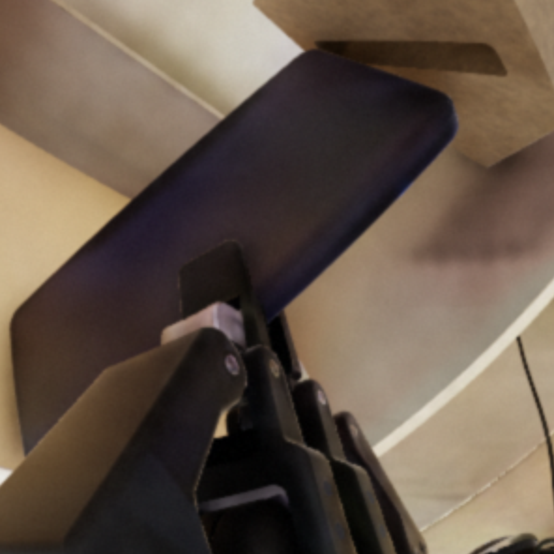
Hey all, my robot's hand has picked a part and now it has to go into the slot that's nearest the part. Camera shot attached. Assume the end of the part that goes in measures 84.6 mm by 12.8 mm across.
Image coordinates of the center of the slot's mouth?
(396, 54)
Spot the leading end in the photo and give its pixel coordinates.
(378, 74)
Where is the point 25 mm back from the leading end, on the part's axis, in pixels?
(330, 119)
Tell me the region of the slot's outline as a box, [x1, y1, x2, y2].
[315, 40, 506, 75]
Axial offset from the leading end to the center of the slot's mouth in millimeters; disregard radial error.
11.3 mm
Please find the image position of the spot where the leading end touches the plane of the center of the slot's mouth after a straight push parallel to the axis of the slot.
(390, 50)
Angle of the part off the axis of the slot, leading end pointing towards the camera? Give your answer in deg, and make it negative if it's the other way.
-3
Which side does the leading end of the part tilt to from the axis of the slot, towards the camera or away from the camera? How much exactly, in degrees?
3 deg away
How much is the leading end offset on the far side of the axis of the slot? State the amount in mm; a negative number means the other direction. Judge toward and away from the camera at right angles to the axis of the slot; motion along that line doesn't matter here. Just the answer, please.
-0.4
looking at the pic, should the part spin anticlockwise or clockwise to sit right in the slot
anticlockwise
